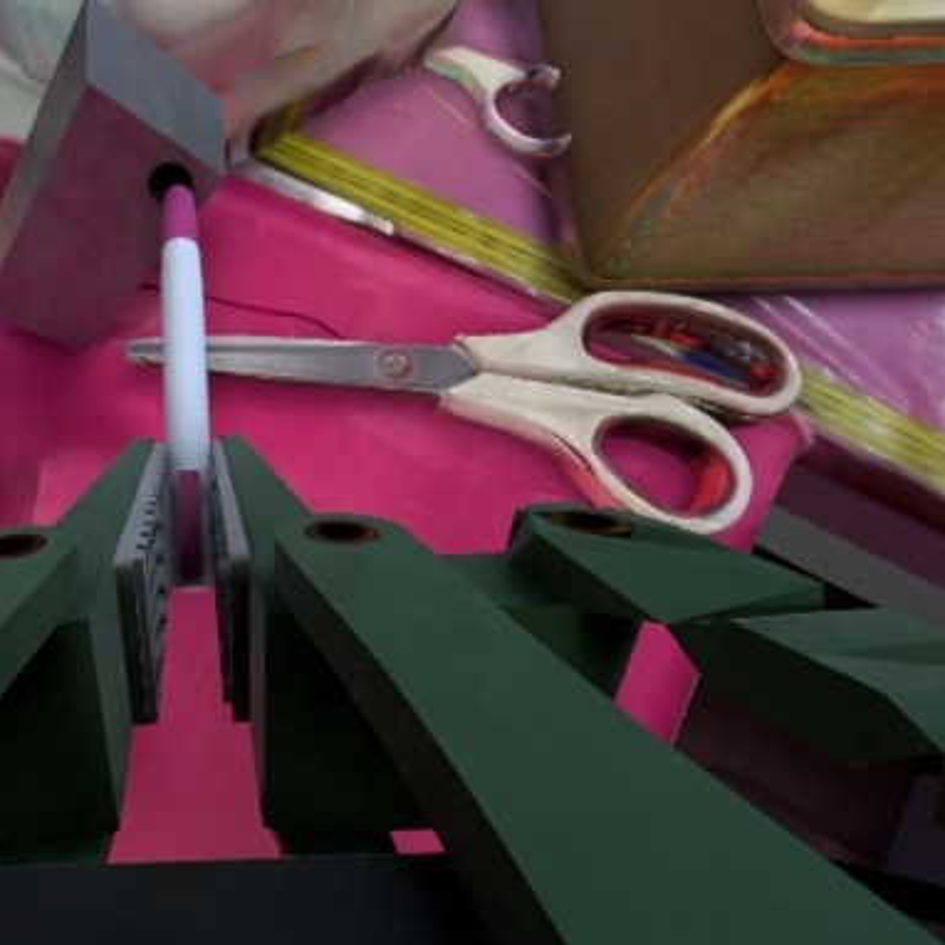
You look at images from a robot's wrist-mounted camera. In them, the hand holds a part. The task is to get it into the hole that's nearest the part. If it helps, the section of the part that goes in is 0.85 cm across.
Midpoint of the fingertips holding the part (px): (190, 493)
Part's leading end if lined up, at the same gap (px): (170, 193)
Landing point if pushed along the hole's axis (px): (177, 183)
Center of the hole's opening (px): (170, 184)
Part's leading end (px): (178, 192)
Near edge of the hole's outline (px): (169, 163)
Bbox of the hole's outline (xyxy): [149, 163, 191, 204]
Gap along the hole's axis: 2.7 mm
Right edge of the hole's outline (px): (191, 183)
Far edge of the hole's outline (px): (171, 204)
